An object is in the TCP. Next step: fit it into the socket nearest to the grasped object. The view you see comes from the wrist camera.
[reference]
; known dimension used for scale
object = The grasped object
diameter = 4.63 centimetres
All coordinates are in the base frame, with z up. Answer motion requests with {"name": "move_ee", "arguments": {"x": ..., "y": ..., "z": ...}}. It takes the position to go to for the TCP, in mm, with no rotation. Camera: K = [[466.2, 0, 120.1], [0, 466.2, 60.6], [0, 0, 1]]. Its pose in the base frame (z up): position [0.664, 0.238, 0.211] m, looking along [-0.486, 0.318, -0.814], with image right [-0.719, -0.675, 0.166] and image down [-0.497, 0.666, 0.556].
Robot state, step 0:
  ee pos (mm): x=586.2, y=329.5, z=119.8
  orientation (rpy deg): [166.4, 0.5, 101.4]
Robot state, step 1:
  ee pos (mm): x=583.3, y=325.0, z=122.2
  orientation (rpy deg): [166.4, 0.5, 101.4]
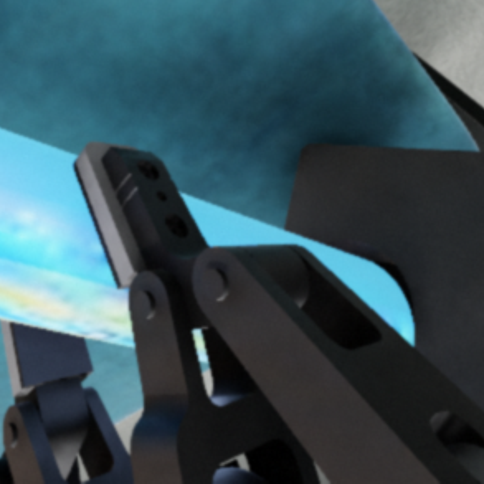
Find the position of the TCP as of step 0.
x=586.2, y=329.5, z=119.8

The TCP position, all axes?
x=583.3, y=325.0, z=122.2
